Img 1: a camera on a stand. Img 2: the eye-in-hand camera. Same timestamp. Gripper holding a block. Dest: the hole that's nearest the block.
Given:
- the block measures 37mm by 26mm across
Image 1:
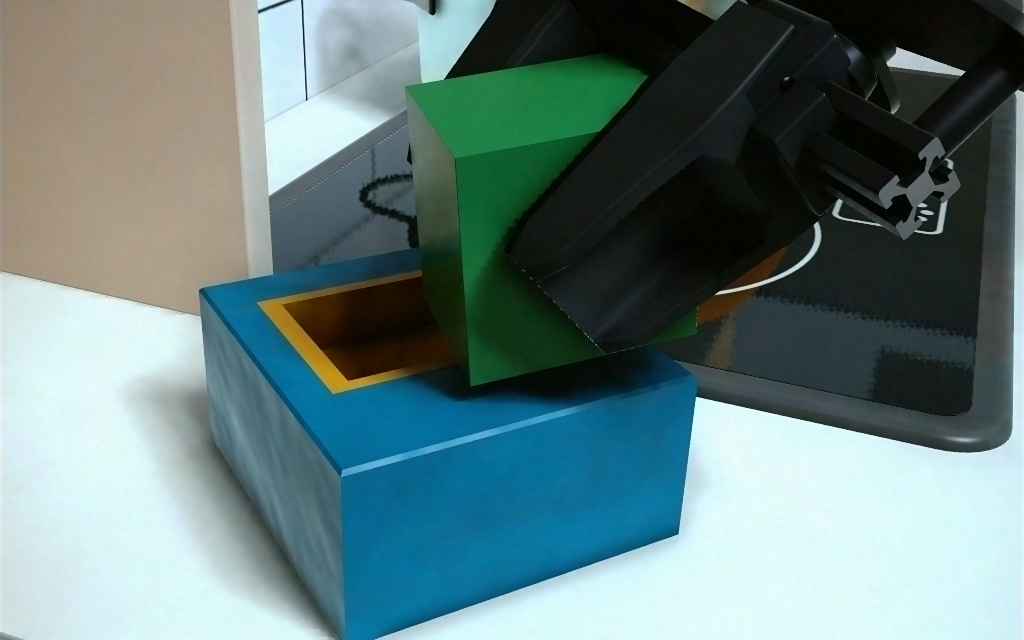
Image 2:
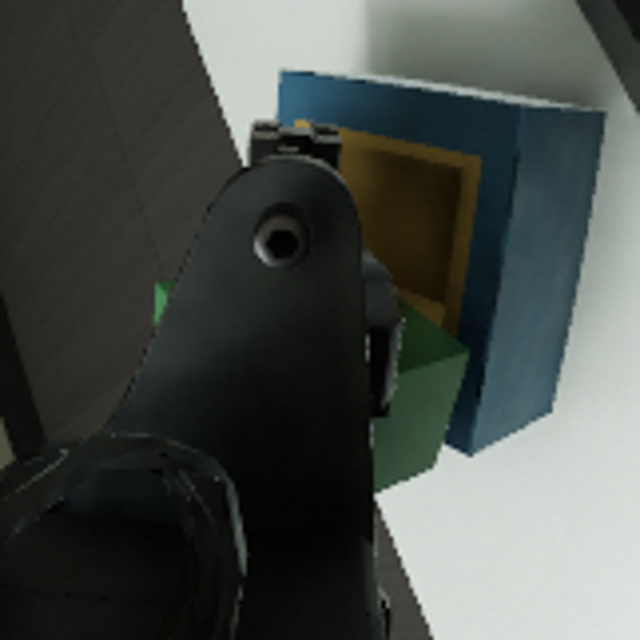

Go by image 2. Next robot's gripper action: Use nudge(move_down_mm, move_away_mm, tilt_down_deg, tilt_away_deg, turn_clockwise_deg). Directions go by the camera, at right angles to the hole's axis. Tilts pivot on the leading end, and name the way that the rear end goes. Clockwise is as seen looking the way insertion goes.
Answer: nudge(-24.9, 2.8, 0, -8, -11)

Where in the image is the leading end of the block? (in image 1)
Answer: (556, 316)

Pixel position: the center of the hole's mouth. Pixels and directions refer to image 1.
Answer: (423, 316)

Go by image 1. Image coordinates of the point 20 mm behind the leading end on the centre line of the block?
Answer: (554, 206)

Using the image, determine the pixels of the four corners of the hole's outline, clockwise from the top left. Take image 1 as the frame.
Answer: (281, 304), (485, 263), (567, 328), (347, 381)

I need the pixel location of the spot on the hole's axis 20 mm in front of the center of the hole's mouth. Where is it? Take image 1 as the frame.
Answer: (424, 208)

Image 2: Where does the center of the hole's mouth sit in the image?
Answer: (369, 224)

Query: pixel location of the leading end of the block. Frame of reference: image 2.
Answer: (384, 356)

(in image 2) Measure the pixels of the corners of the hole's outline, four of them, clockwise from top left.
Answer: (306, 133), (463, 168), (441, 327), (294, 268)

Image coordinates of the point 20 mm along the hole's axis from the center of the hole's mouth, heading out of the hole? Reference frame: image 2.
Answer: (292, 234)

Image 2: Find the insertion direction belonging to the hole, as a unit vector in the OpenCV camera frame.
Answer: [0.71, -0.15, 0.69]

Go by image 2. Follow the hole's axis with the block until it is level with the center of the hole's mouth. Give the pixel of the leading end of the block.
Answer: (408, 348)

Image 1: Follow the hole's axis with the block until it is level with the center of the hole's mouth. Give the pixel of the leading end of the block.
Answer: (553, 354)

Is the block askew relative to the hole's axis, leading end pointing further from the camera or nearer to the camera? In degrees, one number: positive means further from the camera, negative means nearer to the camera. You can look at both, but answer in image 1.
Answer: +7

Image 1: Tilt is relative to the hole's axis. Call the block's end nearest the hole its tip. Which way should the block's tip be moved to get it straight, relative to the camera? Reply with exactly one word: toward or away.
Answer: toward
